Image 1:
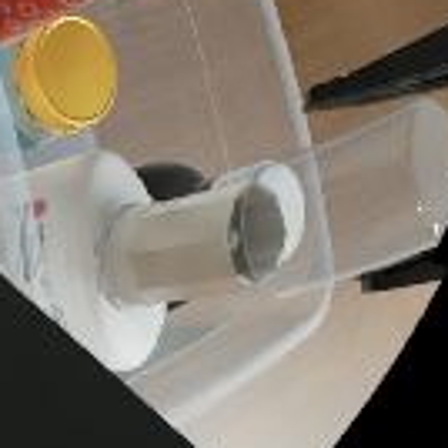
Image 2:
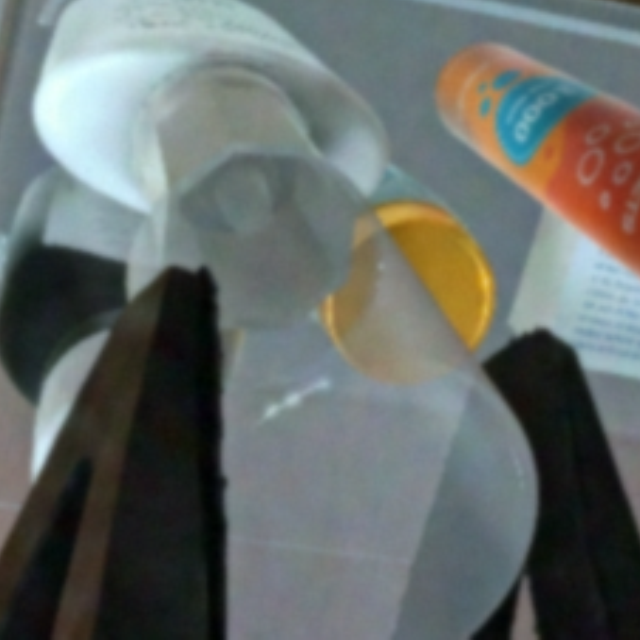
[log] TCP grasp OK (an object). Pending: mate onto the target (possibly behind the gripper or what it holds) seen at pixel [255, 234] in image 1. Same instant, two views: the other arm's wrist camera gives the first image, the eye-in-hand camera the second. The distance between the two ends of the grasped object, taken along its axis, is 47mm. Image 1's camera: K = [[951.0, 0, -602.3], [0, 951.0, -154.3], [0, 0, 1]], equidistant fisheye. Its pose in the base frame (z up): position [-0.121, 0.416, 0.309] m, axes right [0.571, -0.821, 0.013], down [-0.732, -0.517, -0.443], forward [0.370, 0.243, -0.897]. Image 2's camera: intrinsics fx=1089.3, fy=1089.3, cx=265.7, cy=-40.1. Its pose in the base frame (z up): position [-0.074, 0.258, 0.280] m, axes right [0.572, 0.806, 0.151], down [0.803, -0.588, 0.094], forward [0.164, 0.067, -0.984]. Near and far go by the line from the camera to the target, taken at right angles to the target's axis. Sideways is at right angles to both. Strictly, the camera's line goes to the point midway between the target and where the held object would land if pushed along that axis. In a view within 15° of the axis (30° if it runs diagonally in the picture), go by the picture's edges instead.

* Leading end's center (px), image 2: (257, 270)
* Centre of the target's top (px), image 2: (260, 237)
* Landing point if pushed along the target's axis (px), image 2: (250, 254)
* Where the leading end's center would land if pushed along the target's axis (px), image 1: (261, 234)
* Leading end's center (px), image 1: (279, 230)
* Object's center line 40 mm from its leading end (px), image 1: (416, 177)
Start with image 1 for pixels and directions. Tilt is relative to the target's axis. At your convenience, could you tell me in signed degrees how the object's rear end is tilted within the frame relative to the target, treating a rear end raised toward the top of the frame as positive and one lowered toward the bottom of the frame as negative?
+5°
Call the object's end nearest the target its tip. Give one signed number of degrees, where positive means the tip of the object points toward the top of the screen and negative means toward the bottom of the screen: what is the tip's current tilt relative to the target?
-5
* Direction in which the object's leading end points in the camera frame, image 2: [-0.21, -0.18, 0.96]
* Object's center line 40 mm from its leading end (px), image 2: (349, 484)
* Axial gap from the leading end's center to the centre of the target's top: 0.57 cm
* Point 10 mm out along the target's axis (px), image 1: (286, 227)
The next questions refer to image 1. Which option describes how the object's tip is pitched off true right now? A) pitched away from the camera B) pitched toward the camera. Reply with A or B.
B
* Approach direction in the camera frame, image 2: [-0.15, -0.09, 0.98]
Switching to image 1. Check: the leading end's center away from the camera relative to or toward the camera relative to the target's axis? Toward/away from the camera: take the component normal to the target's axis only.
Away
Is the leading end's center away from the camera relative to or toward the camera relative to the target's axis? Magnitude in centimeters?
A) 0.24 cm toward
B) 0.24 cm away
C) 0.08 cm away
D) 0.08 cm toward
B
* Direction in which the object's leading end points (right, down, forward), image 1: [-0.08, 0.51, 0.85]
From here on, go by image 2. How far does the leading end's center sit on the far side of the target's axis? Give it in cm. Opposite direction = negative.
0.15
